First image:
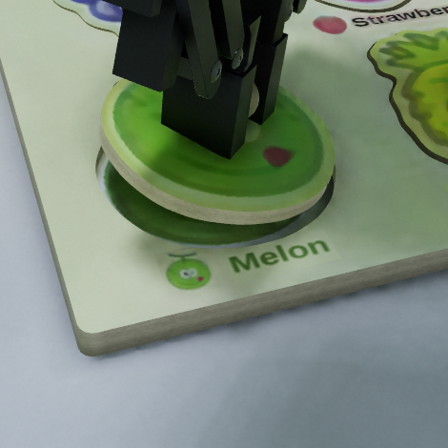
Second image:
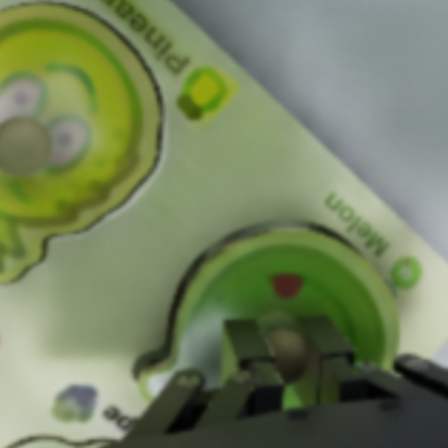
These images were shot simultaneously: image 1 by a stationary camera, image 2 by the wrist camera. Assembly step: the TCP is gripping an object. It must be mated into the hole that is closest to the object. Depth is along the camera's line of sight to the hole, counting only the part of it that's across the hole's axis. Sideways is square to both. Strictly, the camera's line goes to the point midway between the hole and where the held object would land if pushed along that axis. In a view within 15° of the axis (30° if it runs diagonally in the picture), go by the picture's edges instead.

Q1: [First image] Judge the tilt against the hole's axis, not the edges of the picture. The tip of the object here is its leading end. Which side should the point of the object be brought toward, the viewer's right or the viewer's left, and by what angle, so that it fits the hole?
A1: The viewer's right, 10°
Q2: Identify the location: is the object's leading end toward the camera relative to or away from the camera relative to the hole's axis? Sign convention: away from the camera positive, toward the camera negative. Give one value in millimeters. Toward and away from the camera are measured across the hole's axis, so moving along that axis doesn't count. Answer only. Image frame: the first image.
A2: 0.4
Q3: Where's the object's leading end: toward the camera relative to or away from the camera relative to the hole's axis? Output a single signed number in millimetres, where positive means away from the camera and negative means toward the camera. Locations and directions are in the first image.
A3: 0.4
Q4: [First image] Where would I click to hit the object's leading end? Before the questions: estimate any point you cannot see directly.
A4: [205, 123]
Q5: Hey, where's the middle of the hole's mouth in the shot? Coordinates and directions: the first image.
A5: [206, 146]
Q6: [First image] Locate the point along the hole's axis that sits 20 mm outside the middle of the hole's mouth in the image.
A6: [212, 78]
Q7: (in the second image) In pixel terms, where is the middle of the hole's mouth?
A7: [261, 346]
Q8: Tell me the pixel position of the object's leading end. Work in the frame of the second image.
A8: [269, 360]
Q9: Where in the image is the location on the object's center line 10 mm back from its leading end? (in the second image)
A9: [278, 373]
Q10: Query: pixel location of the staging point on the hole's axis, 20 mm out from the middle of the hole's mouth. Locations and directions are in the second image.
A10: [287, 382]
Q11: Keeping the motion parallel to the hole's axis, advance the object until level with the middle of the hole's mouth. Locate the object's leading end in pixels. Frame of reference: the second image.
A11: [261, 349]
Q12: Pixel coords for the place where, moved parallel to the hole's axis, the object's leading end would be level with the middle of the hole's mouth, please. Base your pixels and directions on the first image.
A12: [204, 145]
